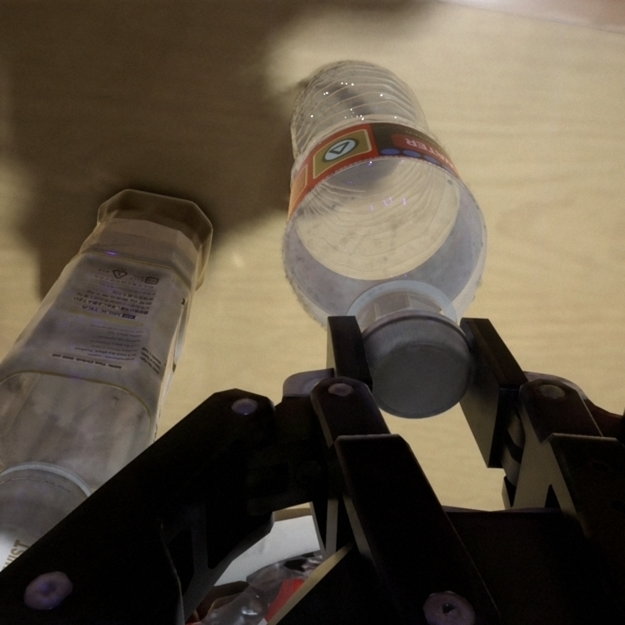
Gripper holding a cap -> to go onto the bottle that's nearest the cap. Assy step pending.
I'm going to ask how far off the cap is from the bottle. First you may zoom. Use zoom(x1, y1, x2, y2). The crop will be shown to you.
zoom(320, 230, 510, 420)
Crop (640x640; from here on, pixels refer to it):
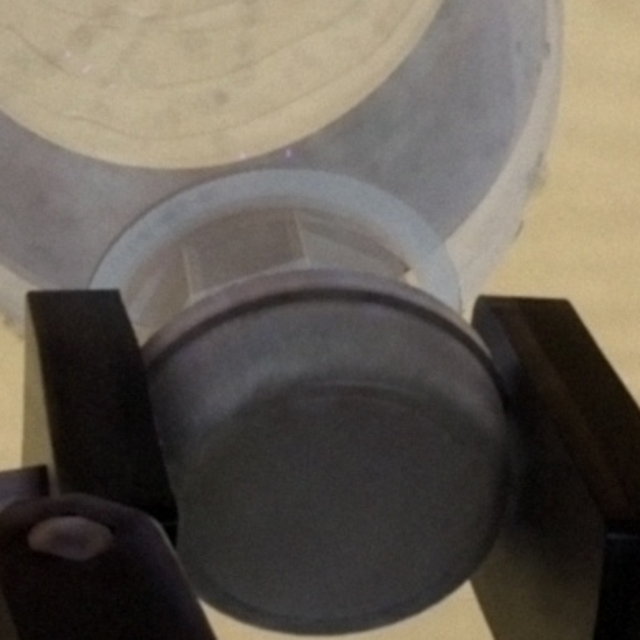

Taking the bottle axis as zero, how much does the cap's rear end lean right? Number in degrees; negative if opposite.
+0.7

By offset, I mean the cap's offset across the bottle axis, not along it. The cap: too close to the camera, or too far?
Too close

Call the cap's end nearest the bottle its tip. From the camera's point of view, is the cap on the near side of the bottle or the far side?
The near side.

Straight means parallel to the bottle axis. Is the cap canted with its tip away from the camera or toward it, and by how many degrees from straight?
Tip away from the camera, 1.5°

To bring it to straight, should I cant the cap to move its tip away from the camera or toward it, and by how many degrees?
Tip toward the camera, 1.5°
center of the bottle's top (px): (291, 387)
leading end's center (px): (303, 421)
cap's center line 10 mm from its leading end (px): (323, 502)
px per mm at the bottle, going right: 12.7
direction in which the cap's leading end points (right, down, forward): [-0.01, -0.52, 0.85]
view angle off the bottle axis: 36.8°
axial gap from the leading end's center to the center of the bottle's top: 0.0075 m
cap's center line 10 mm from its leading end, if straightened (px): (322, 505)
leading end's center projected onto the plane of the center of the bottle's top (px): (290, 364)
